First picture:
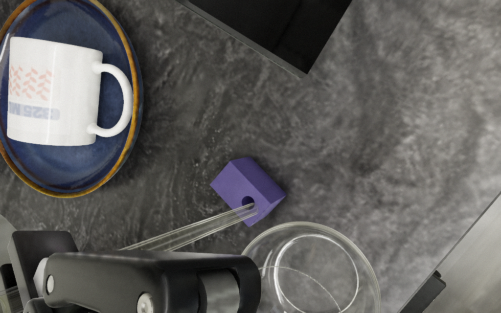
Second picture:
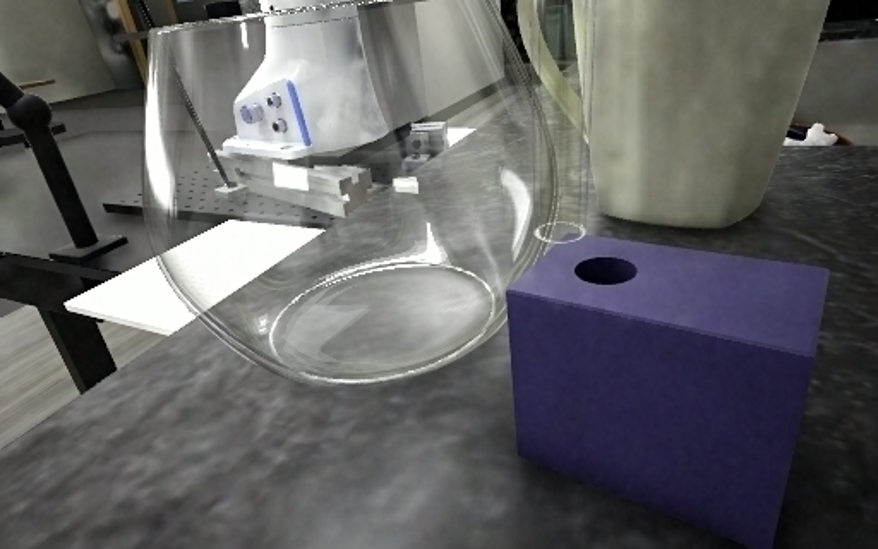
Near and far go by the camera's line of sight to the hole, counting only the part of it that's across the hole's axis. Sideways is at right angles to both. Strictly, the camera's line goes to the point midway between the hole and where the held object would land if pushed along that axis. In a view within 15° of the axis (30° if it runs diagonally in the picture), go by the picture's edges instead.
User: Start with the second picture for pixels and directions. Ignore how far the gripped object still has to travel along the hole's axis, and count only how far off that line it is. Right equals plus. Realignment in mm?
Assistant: 8.8 mm
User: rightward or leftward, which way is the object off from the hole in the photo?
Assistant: leftward
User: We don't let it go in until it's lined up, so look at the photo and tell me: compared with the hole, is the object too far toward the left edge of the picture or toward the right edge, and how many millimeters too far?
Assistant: Toward the left edge, 8.8 mm
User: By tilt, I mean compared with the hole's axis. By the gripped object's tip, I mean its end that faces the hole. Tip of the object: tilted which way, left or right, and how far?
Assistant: 2° to the left
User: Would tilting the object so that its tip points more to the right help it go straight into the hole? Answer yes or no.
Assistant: yes
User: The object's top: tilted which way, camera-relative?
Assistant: Toward the camera.
